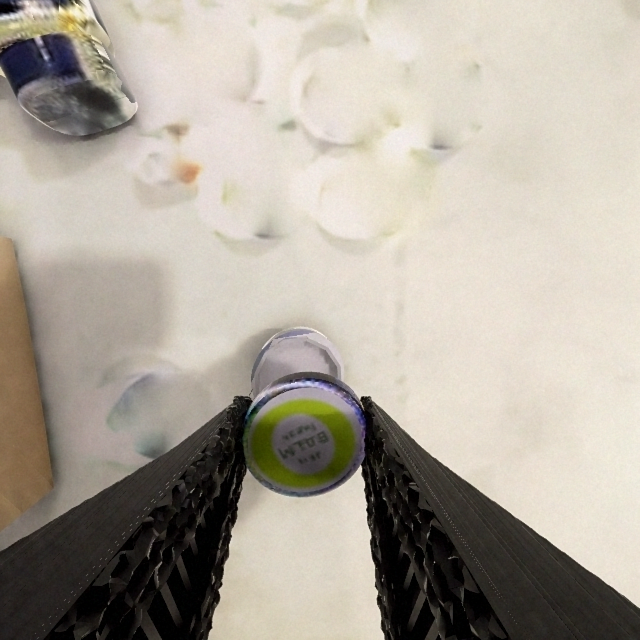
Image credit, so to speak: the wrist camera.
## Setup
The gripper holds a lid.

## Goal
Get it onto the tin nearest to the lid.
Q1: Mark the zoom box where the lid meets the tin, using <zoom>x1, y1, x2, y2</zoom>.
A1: <zoom>190, 260, 470, 540</zoom>
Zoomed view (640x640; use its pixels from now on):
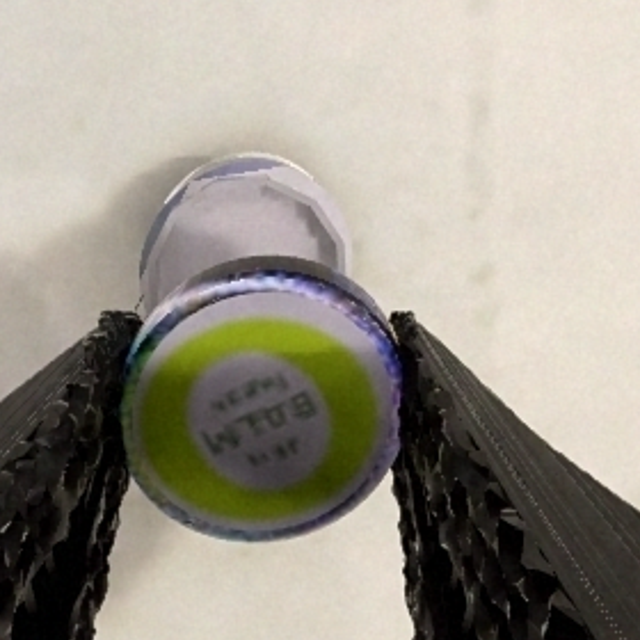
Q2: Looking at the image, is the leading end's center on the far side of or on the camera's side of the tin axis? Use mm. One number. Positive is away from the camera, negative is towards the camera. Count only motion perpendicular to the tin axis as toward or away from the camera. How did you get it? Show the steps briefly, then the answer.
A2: Leading end at x=263, y=388, tin at x=248, y=277
Gap along the axis ≈ 18.6 mm
Pushed straight on, it lands at x=256, y=337
Its miss has a component of 61.3 px away from the camera
Scale that way ≈ 5.52 px/mm
Offset = 61.3 / 5.52 = 11.1 mm
Answer: 11.1
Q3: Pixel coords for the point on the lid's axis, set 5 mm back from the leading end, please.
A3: x=262, y=408
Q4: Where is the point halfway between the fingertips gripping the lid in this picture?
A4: x=266, y=346
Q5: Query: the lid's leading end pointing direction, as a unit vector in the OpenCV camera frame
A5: [-0.02, -0.17, 0.99]
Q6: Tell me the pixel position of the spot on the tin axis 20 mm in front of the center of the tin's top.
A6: x=254, y=319
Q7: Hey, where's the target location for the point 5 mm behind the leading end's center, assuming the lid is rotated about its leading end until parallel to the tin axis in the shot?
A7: x=265, y=405
